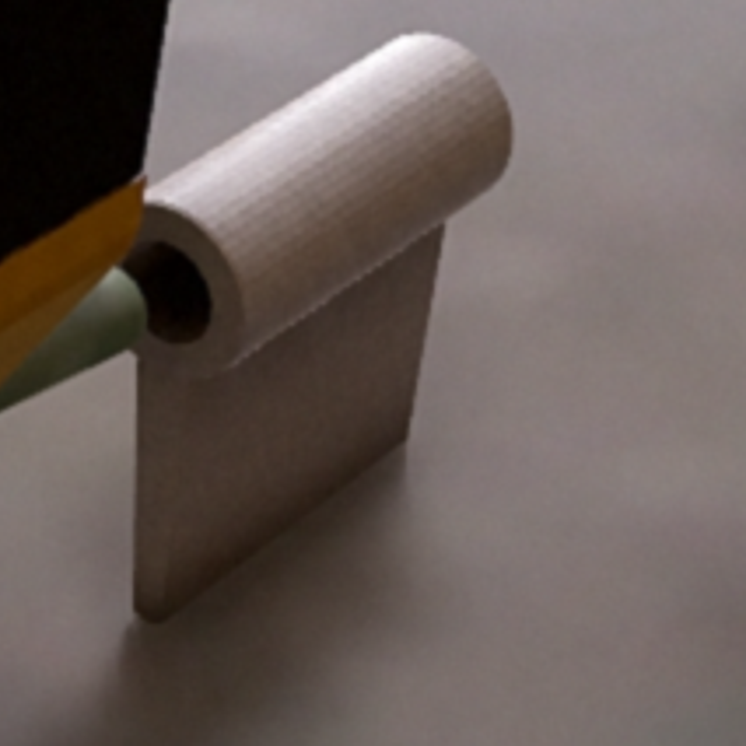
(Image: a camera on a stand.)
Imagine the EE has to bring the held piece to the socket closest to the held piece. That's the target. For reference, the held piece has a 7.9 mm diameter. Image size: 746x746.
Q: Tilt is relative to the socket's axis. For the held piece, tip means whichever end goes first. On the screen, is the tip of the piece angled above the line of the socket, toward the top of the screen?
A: No
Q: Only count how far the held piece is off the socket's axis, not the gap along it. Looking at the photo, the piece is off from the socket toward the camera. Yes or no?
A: Yes
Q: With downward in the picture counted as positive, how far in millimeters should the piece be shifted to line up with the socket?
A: +1.5 mm
